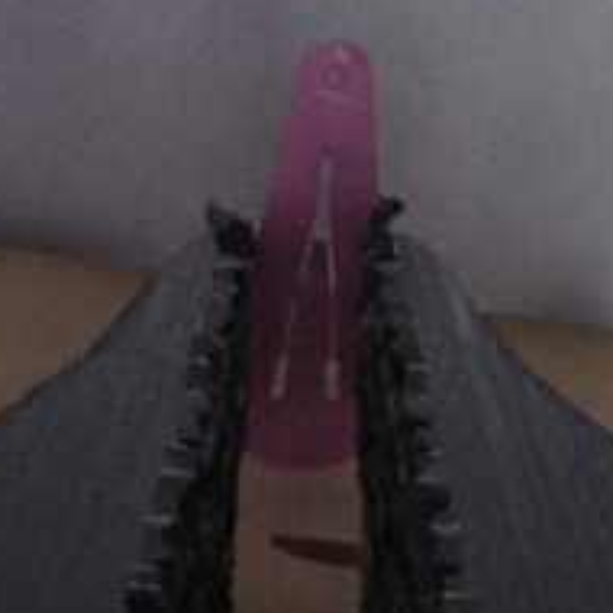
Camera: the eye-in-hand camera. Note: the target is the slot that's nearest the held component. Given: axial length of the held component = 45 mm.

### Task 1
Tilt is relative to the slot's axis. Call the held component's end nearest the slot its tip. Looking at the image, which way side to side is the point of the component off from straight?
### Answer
Right
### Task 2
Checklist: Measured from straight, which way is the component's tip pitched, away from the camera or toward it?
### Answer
The tip is pitched 11° away from the camera.
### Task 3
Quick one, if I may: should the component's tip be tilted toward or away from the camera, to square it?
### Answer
Toward
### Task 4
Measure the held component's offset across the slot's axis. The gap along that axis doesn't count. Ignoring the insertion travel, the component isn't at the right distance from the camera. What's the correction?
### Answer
Bring it closer to the camera.
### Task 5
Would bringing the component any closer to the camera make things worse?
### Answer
No
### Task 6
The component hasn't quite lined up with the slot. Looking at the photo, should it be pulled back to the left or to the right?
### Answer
It should be pulled back to the right.
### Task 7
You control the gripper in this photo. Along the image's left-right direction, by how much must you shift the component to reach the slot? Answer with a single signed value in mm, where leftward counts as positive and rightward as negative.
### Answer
-6 mm
